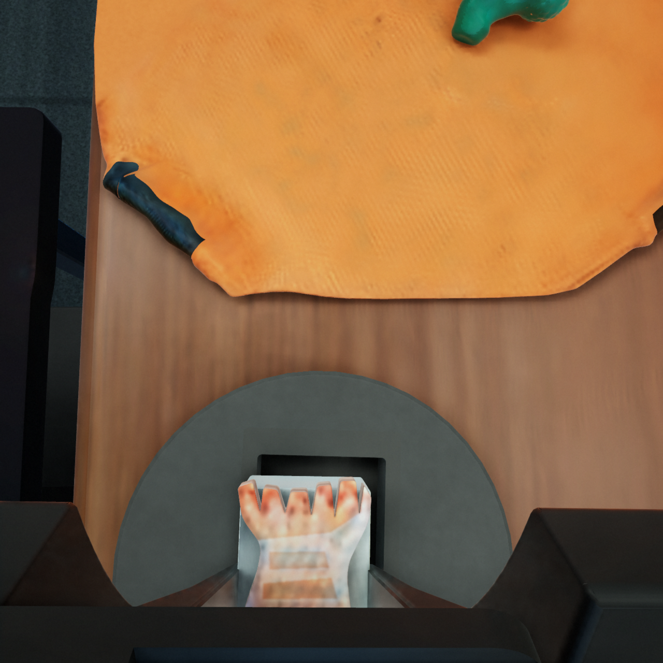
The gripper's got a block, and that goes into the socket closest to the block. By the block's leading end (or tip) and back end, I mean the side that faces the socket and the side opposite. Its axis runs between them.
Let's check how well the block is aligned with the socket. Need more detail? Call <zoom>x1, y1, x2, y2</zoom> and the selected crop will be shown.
<zoom>110, 283, 490, 663</zoom>
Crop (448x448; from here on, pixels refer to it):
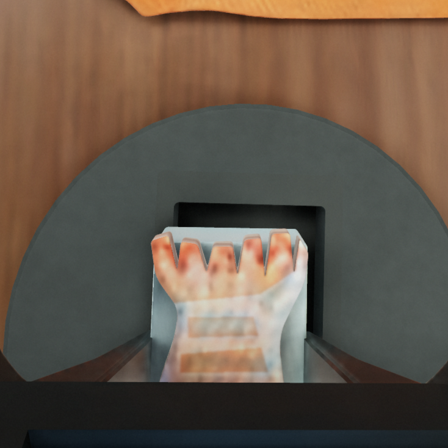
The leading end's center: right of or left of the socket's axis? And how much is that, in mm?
4.8 mm left
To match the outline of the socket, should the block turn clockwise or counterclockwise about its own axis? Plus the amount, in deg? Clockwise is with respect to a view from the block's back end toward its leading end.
1° clockwise
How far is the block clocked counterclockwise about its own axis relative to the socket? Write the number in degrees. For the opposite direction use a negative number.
1
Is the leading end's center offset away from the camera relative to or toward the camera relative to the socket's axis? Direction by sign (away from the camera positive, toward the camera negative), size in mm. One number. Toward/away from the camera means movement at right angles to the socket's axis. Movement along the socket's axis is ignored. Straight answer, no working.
2.9
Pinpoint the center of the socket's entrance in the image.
(245, 341)
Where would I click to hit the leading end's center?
(227, 356)
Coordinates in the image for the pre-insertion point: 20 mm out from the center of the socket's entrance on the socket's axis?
(247, 372)
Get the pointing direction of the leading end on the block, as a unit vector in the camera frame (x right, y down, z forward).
[-0.05, 0.11, 0.99]
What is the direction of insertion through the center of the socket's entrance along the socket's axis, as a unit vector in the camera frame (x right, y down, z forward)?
[-0.06, 0.12, 0.99]
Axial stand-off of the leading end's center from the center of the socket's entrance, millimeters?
1.2 mm
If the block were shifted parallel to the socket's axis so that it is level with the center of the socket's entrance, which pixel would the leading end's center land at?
(227, 354)
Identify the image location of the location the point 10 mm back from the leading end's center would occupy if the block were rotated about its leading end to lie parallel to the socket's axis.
(227, 371)
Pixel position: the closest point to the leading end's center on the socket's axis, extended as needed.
(245, 343)
